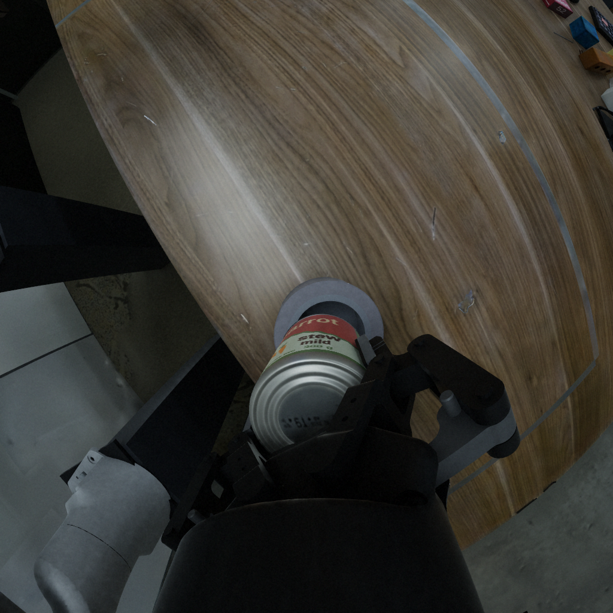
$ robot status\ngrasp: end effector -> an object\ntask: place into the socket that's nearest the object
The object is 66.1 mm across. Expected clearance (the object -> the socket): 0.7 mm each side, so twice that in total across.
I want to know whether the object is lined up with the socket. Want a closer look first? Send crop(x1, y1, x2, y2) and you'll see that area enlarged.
crop(190, 240, 420, 470)
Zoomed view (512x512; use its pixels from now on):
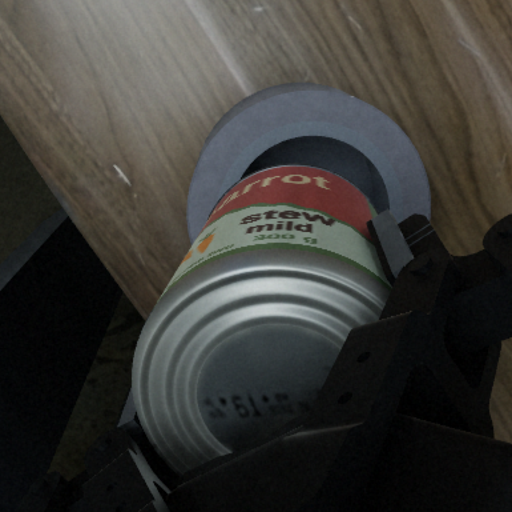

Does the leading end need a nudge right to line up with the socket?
Yes

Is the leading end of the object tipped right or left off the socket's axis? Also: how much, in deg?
6° right

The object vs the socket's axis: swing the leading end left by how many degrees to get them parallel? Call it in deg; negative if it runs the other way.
+6

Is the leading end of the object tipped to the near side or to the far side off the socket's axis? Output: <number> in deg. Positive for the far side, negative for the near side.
+3

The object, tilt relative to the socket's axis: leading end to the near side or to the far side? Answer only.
Far side

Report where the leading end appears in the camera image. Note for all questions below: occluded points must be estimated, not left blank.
x=294, y=255

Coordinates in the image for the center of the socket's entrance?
x=311, y=215

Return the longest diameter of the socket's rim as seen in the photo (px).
160

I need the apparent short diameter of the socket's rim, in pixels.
152

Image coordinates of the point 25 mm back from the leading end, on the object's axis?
x=292, y=279

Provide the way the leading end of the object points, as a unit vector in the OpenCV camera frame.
[0.08, -0.15, 0.99]

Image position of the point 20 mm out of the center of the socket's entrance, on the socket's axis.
x=316, y=228

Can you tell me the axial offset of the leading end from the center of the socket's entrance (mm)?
48.1

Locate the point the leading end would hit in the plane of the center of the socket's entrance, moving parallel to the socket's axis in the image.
x=285, y=219
